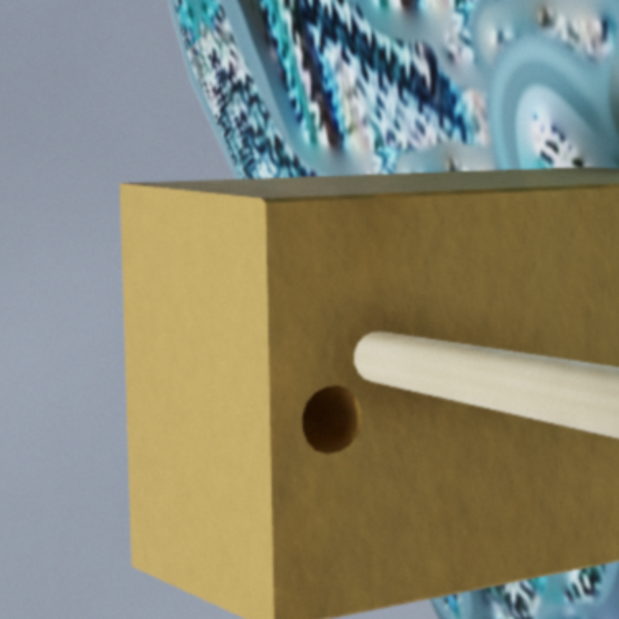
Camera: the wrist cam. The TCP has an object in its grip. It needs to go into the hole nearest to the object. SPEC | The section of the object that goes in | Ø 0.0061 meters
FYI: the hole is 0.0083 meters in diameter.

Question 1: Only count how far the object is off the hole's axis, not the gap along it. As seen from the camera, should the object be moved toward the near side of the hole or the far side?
far

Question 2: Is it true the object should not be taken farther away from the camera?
No

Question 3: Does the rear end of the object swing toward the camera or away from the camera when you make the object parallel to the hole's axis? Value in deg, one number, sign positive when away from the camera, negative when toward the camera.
8.9

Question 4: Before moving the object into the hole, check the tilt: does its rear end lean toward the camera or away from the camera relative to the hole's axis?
toward

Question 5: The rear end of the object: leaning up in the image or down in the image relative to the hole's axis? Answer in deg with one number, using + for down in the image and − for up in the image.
-0.3

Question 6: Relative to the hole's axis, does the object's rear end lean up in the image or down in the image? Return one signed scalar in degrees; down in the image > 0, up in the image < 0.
-0.3
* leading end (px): (374, 356)
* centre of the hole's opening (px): (332, 419)
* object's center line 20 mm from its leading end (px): (447, 370)
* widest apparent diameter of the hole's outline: 70 px
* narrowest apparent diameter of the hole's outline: 59 px
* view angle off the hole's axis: 32.1°
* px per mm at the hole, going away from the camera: 7.0
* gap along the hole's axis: 10 mm
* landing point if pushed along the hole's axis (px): (331, 347)
